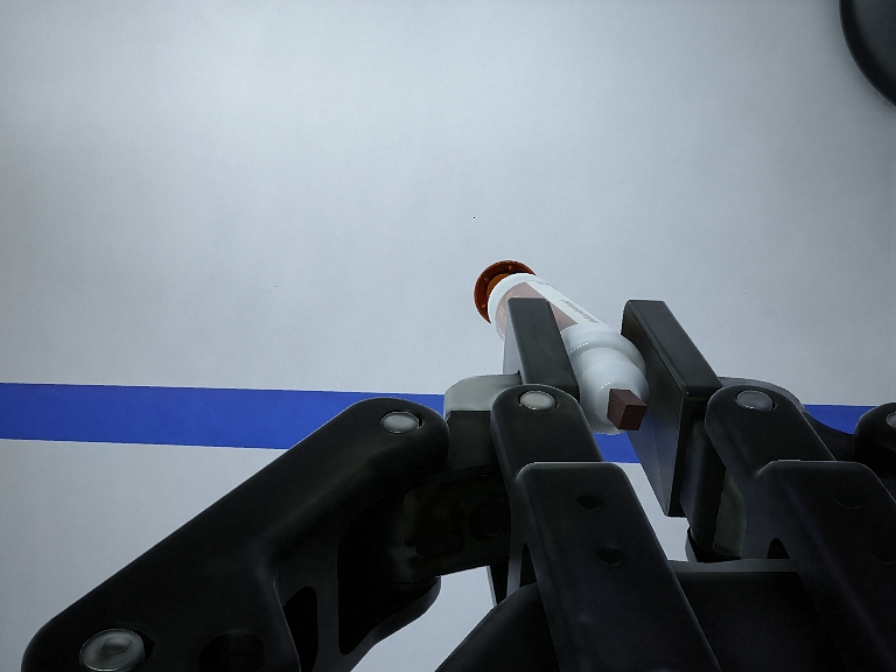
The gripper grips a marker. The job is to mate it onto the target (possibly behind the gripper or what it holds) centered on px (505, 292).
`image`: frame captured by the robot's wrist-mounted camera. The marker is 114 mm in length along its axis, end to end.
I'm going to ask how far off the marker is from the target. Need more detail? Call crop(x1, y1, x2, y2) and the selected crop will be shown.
crop(460, 230, 580, 350)
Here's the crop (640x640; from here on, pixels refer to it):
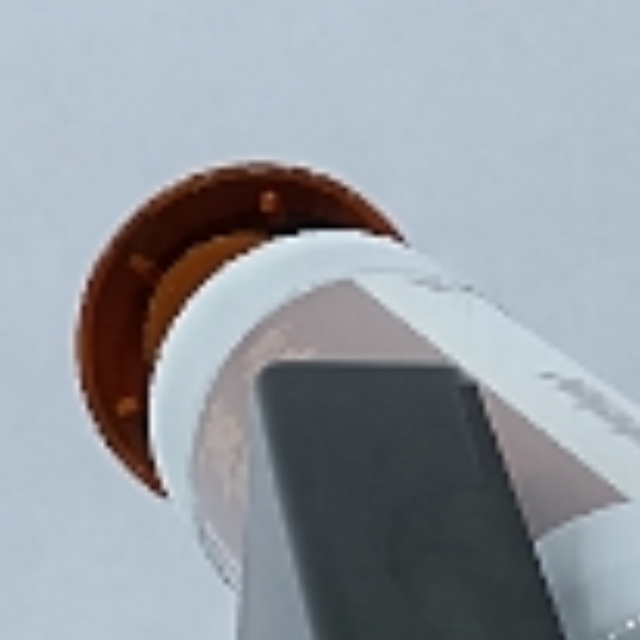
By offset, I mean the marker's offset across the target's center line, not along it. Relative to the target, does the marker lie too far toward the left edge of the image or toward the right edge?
It lies too far toward the right edge.
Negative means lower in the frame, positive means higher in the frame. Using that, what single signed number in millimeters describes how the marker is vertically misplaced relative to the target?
-4.3 mm
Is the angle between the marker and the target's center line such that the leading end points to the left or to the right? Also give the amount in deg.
Can't tell exactly from this view: somewhere between 38° left and 9° left. A closer look or another angle would help.
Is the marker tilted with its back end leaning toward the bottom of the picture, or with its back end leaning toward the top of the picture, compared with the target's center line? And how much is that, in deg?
Can't tell exactly from this view: probably between 6° up and 23° down. A closer look or another angle would help.
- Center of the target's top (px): (244, 332)
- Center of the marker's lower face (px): (329, 411)
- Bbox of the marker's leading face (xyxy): [148, 230, 509, 590]
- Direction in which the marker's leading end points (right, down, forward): [-0.06, -0.17, 0.98]
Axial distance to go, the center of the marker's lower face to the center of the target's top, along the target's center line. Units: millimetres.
Unclear from nearly end-on: about 0 to 19 mm. A look from the side would settle it.
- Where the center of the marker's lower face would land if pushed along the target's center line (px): (337, 418)
